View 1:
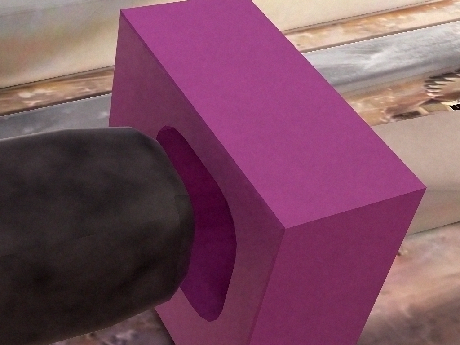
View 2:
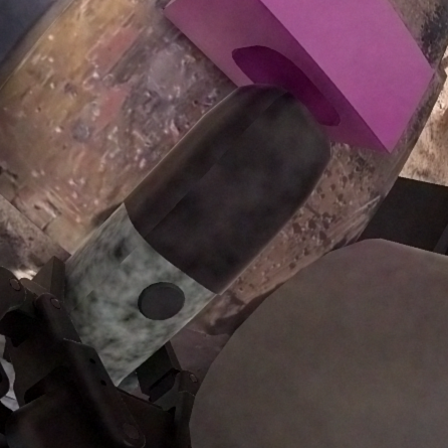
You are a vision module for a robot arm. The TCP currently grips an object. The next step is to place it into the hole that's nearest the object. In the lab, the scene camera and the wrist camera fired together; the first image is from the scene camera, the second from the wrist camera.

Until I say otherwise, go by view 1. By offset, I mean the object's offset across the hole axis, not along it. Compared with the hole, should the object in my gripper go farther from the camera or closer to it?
It should go farther from the camera.

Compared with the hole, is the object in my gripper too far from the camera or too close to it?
It's too close to the camera.

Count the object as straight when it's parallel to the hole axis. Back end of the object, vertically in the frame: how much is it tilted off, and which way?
2°, up

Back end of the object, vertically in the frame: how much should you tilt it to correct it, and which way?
2°, down

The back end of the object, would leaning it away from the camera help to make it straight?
No

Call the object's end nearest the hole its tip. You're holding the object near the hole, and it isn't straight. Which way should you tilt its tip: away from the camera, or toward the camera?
away
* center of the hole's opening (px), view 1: [187, 224]
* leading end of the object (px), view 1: [166, 210]
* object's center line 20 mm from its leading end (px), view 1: [109, 223]
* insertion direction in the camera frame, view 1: [0.86, -0.21, 0.46]
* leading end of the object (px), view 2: [291, 114]
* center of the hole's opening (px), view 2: [283, 87]
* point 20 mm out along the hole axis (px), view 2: [261, 116]
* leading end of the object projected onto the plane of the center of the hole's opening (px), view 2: [305, 94]
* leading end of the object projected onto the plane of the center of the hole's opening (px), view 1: [199, 201]
